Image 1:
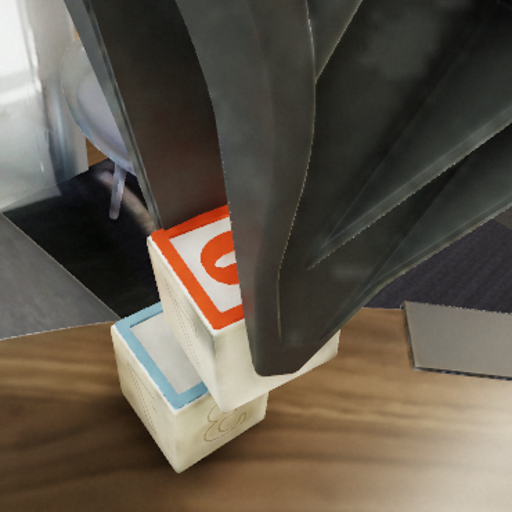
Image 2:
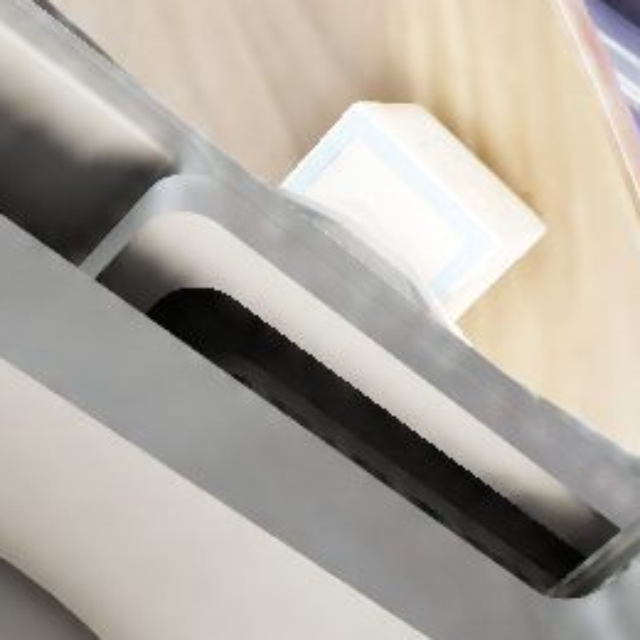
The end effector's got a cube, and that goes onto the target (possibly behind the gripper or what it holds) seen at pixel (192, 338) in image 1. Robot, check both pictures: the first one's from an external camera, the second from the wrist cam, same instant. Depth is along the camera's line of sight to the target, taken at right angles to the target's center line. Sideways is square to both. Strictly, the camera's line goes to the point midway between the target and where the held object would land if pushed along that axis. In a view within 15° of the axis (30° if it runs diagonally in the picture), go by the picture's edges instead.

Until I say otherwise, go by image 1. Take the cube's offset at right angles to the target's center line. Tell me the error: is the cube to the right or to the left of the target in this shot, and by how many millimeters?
To the right, 13.5 millimeters

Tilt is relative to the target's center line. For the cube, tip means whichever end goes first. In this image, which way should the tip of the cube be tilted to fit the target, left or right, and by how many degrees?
Left, 6 degrees

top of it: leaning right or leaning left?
left

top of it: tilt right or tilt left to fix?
right

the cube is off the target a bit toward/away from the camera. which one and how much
toward, 1.4 mm

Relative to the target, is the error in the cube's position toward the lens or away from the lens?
Toward the lens

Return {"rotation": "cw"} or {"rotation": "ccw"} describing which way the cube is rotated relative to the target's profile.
{"rotation": "cw"}

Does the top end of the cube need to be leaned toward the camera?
No

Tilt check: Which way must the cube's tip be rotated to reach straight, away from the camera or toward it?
The tip must be rotated 2° toward the camera.

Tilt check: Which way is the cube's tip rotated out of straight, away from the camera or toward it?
The tip is rotated 2° away from the camera.
